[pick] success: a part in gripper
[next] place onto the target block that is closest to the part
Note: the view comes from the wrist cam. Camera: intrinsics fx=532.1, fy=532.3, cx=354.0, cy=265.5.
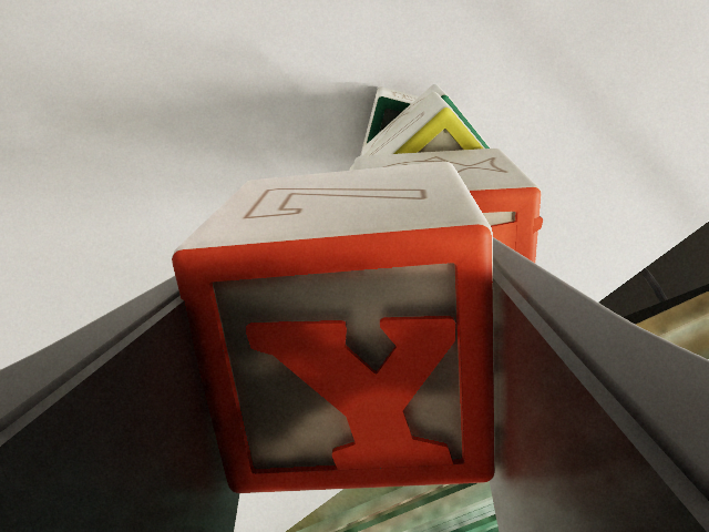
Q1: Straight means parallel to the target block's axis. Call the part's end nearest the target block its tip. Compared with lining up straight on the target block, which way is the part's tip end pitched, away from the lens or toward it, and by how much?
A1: Away from the lens, 2°
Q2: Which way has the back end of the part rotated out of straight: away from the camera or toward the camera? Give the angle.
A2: Toward the camera, 2°
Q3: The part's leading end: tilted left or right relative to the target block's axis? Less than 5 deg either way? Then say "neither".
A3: neither
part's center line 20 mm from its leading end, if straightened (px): (351, 334)
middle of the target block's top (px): (444, 280)
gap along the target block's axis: 6 mm
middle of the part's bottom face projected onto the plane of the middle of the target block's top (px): (359, 251)
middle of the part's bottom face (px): (357, 266)
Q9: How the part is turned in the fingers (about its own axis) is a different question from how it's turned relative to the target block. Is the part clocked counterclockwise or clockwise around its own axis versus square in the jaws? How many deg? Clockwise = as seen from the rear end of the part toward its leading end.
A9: 2 deg counterclockwise
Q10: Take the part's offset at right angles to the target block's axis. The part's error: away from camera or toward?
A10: Toward the camera.
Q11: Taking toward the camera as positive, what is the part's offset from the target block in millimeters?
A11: 6 mm
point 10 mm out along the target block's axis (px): (451, 309)
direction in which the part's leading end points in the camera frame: [0.05, -0.38, 0.92]
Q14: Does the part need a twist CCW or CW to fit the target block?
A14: It needs a 3° twist CW.
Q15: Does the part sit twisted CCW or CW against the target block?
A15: It sits twisted 3° CCW.
